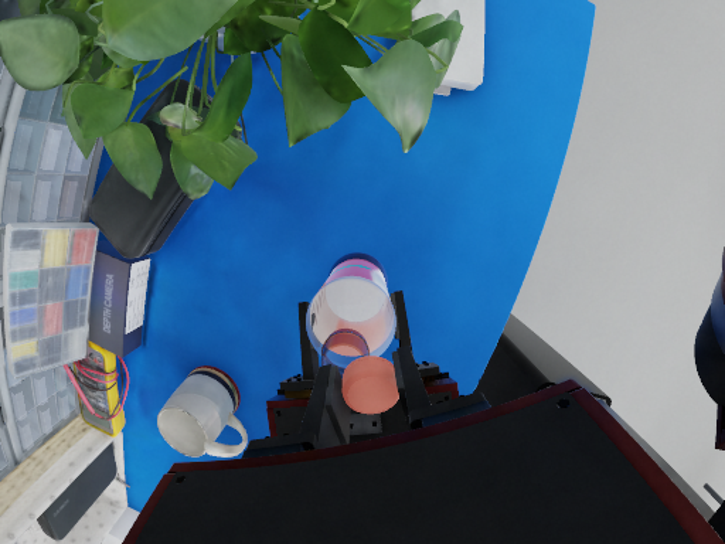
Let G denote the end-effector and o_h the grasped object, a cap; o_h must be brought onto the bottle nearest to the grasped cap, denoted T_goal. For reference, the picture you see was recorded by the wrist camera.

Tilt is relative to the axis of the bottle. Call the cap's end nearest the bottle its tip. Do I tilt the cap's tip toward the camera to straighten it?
No.
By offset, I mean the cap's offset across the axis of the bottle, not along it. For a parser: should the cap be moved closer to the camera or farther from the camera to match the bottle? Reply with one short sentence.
It should be moved closer to the camera.
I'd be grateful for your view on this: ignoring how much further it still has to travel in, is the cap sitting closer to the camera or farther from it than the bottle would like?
farther
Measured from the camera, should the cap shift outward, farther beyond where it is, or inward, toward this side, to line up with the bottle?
Inward
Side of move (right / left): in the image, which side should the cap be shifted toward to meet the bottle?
Left
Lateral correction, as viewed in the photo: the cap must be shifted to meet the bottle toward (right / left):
Left
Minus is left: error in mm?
14.8 mm
